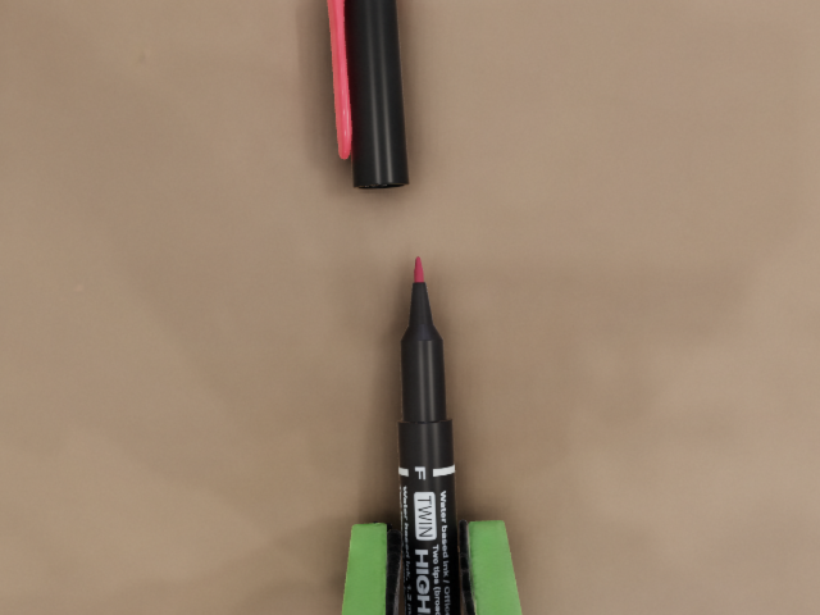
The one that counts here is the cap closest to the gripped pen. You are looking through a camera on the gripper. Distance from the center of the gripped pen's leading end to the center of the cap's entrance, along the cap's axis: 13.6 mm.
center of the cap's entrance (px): x=381, y=186
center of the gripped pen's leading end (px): x=418, y=256
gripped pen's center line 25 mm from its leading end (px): x=423, y=385
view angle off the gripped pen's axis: 84.5°
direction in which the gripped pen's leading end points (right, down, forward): [-0.04, -1.00, 0.03]
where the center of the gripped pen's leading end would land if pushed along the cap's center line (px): x=413, y=185

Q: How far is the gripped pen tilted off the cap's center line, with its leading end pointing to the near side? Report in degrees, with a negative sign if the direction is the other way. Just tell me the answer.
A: -6.2

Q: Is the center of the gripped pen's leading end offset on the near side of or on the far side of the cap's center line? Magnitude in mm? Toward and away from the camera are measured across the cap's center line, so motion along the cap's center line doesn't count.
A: Can't tell exactly from this view: probably between 3.0 mm to the near side and 11.0 mm to the far side. I'd look again from closer, or from another side.

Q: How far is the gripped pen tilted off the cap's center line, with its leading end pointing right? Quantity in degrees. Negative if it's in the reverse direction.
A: 1.2

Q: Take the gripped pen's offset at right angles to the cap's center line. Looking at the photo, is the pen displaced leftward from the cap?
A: No

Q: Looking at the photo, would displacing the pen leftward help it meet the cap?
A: Yes
